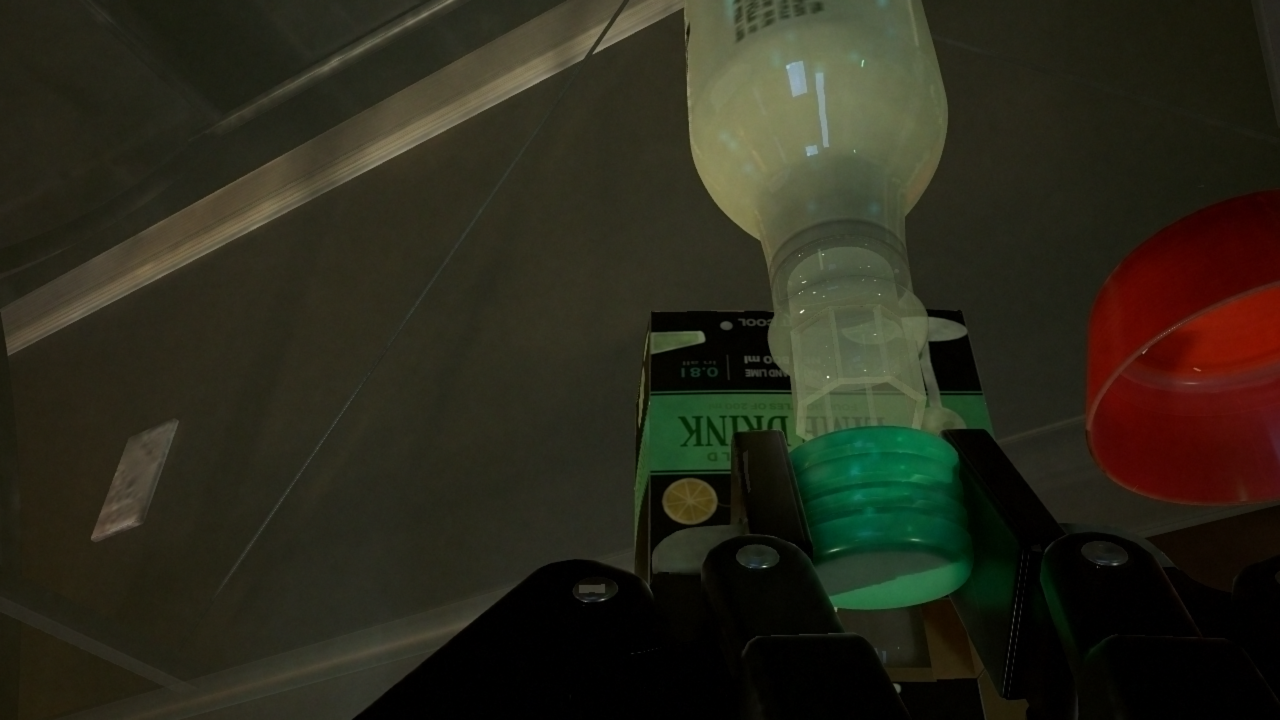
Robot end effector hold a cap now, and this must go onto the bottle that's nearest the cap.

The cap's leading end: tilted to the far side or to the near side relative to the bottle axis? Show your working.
If it were straight, the cap would be seen about 56° from end-on
It's seen about 64° from end-on
Its tail end leans 64 - 56 = 8° to the far side, so its leading end points to the near side
Final answer: Near side

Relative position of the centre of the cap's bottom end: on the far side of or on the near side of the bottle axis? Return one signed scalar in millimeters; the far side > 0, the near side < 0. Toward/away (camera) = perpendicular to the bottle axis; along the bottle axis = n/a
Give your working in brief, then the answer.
Leading end at [867, 464], bottle at [859, 416]
Gap along the axis ≈ 10.7 mm
Pushed straight on, it lands at [858, 405]
Its miss has a component of 11.6 px to the near side
Scale that way ≈ 3.98 px/mm
Offset = 11.6 / 3.98 = 2.9 mm
Final answer: -2.9

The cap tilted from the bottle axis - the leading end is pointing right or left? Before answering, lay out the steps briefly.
Leading end at [867, 464]
10 mm back along its center line: [874, 529]
If it were straight, that would be at [875, 524]
The difference has a component of 2.4 px left
At about 7.39 px/mm, that's 2.4 / 7.39 = 0.3 mm
Its tail end leans asin(0.3 / 10) = 2° that way, so its leading end points right
Final answer: Right
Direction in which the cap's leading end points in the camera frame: [0.01, -0.85, 0.52]
